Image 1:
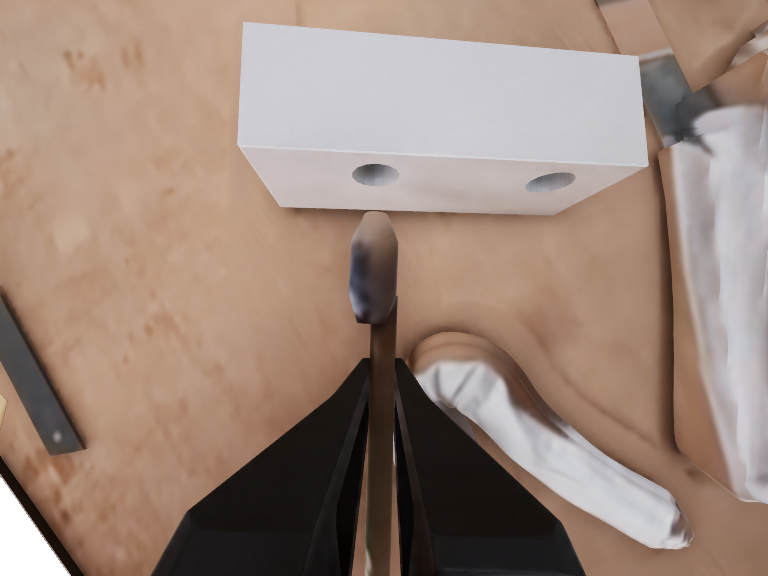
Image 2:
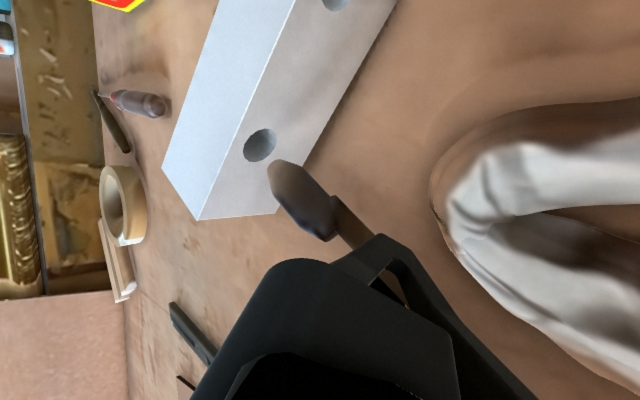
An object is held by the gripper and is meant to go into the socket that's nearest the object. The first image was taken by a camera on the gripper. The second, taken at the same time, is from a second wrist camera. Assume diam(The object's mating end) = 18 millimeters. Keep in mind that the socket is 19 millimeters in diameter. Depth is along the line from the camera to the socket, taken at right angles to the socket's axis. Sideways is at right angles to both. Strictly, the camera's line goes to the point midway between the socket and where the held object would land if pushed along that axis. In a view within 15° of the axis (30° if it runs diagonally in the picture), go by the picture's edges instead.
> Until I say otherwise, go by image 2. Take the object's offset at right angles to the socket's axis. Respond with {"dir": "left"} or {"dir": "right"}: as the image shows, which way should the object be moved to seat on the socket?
{"dir": "right"}
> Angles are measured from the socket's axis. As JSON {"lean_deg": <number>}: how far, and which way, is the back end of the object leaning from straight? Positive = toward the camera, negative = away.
{"lean_deg": -2}
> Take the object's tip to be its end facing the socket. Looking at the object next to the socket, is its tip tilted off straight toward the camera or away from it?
Its tip is tilted off toward the camera.
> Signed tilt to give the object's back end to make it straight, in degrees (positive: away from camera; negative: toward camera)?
-2°
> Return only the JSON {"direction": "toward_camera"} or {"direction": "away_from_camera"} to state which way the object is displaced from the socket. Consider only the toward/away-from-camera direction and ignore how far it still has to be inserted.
{"direction": "toward_camera"}
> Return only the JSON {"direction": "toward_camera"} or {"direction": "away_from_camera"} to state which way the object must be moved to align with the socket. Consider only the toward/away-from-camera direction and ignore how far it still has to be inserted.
{"direction": "away_from_camera"}
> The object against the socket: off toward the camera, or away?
toward the camera
